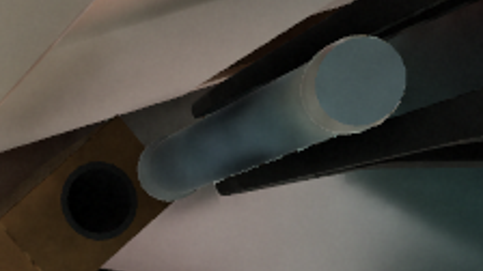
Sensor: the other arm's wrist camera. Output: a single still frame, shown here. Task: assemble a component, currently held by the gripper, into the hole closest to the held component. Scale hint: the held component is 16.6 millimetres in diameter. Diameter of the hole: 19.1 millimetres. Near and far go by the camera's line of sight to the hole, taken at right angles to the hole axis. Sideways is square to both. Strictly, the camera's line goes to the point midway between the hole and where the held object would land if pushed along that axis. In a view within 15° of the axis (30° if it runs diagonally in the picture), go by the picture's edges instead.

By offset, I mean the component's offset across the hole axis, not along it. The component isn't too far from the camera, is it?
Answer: Yes, it is.

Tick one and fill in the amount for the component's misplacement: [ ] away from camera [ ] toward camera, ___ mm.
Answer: Away from camera, 3 mm

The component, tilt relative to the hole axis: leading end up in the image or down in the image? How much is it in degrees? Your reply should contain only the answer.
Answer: up, 1.3°

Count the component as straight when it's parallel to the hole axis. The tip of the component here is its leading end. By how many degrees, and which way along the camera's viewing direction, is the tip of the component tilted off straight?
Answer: 7.6° away from the camera
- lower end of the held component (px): [169, 169]
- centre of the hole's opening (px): [99, 200]
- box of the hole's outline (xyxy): [67, 168, 130, 233]
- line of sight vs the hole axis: 38.1°
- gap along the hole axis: 22 mm
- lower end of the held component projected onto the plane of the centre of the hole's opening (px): [109, 198]
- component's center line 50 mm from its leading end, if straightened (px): [389, 59]
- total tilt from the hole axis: 7.7°
